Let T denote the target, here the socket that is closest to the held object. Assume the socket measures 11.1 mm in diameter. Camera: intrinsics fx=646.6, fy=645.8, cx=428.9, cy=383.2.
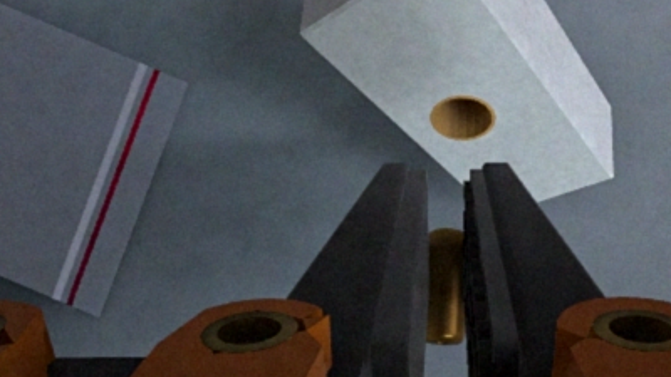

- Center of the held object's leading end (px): x=447, y=232
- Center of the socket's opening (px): x=462, y=119
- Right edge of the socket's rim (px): x=492, y=120
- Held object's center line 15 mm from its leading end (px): x=444, y=317
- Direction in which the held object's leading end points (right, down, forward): [0.04, -1.00, 0.06]
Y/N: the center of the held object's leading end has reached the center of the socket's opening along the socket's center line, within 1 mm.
No
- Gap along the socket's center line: 26.3 mm
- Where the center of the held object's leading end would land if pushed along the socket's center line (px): x=454, y=107
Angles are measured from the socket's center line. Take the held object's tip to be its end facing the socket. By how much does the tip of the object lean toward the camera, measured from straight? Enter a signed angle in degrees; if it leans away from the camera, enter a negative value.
14°
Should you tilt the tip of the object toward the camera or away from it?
away
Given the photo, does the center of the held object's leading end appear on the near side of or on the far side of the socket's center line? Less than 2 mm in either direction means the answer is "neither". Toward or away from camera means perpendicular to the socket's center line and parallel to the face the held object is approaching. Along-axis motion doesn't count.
Near side
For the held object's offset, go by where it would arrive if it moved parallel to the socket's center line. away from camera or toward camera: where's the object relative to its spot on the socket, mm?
toward camera, 2.9 mm
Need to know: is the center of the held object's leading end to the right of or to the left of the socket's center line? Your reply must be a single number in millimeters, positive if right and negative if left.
-1.7
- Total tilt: 14°
